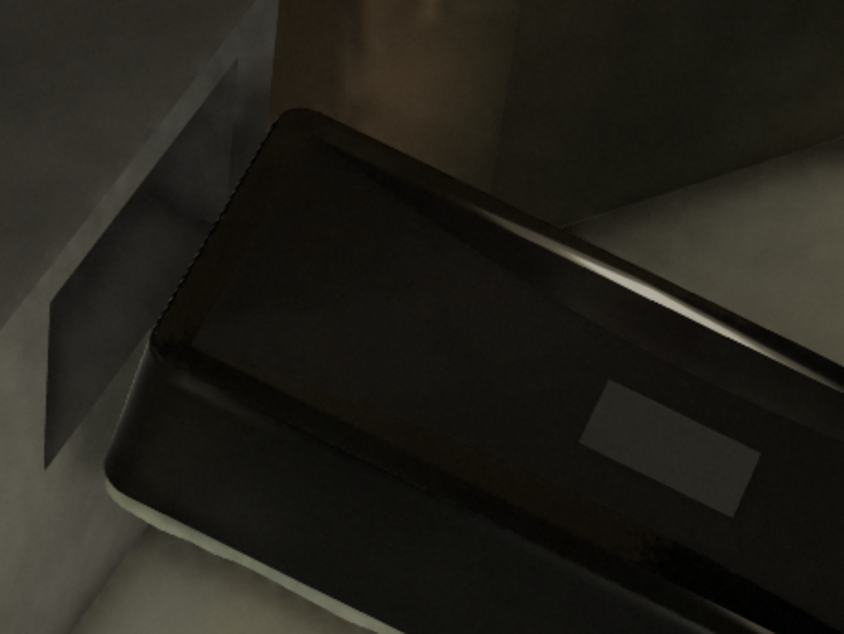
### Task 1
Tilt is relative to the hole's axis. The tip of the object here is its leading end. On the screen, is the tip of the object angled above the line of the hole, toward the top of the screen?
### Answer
Yes

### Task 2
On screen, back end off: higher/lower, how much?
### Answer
Lower, 3°

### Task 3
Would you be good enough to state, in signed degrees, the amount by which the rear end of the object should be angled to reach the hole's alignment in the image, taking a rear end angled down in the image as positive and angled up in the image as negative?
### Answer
-3°

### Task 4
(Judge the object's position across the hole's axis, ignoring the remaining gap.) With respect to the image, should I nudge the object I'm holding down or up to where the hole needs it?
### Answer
up

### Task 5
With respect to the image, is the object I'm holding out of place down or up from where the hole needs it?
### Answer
down

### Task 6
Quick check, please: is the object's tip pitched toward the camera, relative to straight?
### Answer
Yes

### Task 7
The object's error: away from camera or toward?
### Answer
Away from the camera.

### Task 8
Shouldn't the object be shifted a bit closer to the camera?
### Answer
Yes

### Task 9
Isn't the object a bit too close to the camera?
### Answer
No
